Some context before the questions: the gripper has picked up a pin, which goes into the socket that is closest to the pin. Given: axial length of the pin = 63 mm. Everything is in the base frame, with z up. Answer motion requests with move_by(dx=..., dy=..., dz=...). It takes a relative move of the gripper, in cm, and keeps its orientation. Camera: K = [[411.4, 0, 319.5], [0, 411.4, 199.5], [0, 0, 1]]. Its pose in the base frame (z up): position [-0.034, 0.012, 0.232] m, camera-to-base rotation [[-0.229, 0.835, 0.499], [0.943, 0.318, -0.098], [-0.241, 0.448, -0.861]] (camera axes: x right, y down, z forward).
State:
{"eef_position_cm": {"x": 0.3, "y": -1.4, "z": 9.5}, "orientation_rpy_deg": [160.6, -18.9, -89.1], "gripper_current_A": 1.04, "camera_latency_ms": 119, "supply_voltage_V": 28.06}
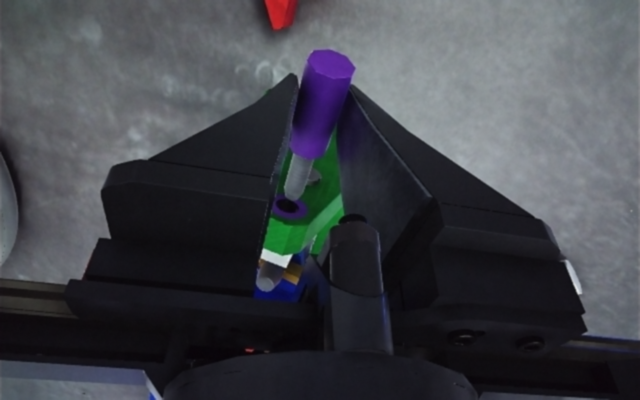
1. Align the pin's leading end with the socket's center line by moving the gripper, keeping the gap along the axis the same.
move_by(dx=0.0, dy=-0.1, dz=-0.4)
